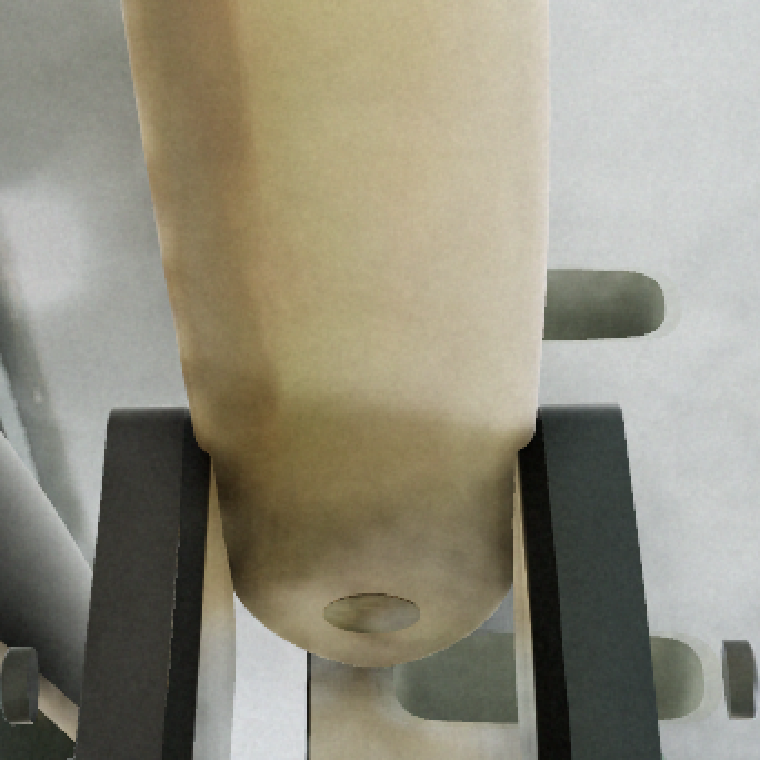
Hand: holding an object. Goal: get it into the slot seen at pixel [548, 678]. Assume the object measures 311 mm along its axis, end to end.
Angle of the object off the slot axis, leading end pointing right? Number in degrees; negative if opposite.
1

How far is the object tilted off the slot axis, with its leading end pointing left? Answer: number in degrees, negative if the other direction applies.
-1

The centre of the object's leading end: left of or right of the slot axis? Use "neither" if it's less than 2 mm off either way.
left

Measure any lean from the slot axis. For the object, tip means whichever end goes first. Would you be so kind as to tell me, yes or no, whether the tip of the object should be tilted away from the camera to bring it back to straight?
No

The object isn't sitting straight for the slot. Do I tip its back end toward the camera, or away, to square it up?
Away

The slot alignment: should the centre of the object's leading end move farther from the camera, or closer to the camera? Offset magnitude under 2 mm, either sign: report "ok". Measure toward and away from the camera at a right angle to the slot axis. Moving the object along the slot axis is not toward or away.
ok

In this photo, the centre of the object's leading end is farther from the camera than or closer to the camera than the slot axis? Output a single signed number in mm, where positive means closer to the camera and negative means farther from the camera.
-1.5

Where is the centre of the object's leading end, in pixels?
(375, 629)

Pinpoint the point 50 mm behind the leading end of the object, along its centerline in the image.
(343, 264)

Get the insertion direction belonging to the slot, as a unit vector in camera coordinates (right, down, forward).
[0.06, 0.69, 0.72]

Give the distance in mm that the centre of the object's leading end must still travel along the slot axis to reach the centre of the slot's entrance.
3.3 mm

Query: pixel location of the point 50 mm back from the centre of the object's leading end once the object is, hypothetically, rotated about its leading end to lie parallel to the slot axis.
(358, 152)
